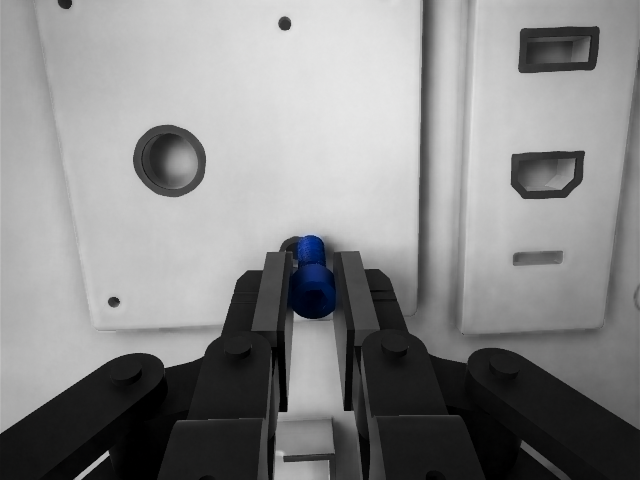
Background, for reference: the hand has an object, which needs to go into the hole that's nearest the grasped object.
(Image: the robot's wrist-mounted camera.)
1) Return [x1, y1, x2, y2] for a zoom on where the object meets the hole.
[240, 200, 360, 320]
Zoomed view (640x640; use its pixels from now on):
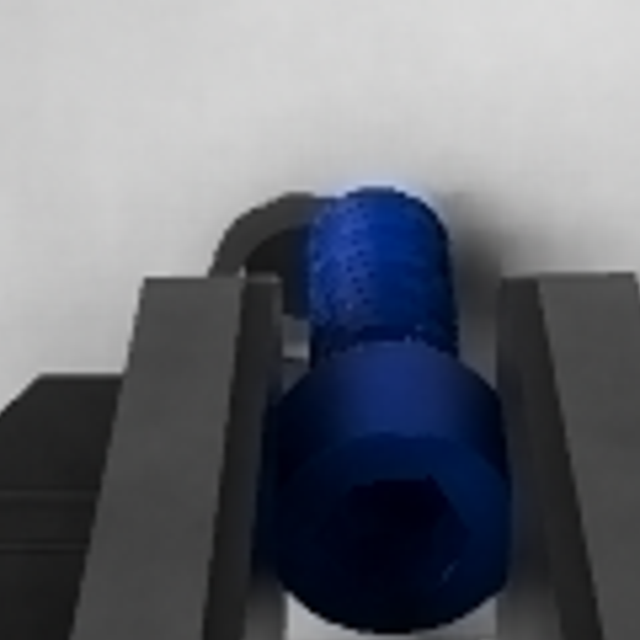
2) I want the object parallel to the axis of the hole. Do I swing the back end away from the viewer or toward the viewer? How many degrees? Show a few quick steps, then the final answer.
Leading end at (378, 243)
20 mm back along its center line: (389, 443)
If it were straight, that would be at (382, 348)
The difference has a component of 99.6 px away from the viewer
At about 18.47 px/mm, that's 99.6 / 18.47 = 5.4 mm
Its back end leans asin(5.4 / 20) = 16° that way, so its leading end points toward the viewer
=> toward, 16°
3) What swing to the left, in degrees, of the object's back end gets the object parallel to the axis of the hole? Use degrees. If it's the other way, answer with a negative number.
1
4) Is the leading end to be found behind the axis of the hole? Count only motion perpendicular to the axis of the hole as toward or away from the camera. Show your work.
Leading end at (378, 243), hole at (308, 295)
Gap along the axis ≈ 4.2 mm
Pushed straight in, it lands at (378, 225)
Its miss has a component of 71.5 px toward the viewer
Scale that way ≈ 15.85 px/mm
Offset = 71.5 / 15.85 = 4.5 mm
=> no
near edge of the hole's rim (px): (309, 225)
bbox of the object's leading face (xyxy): [308, 182, 449, 303]
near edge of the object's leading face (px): (380, 182)
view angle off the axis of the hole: 17°
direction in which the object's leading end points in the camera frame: [-0.04, -0.51, 0.86]
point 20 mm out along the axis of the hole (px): (301, 403)
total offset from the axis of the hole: 6.2 mm
